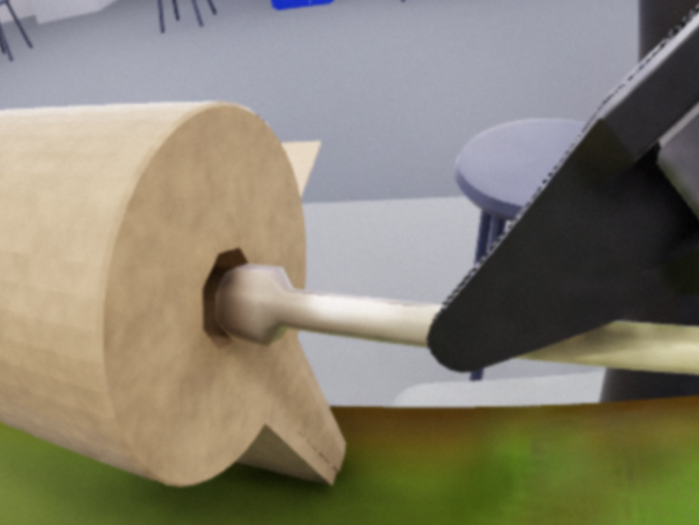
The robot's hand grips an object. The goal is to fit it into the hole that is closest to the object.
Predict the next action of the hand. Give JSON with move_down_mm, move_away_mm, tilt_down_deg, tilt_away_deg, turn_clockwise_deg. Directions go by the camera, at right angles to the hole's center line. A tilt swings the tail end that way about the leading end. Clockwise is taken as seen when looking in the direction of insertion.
{"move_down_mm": -0.2, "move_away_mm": -0.1, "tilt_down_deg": 0, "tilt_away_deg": 1, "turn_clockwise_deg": 0}

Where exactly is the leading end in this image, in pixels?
(231, 300)

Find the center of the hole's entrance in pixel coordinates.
(229, 298)

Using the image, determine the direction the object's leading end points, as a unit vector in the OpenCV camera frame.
[-0.87, -0.05, 0.48]

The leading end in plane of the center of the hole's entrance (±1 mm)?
Yes

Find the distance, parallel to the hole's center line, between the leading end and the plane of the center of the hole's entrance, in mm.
0.4 mm
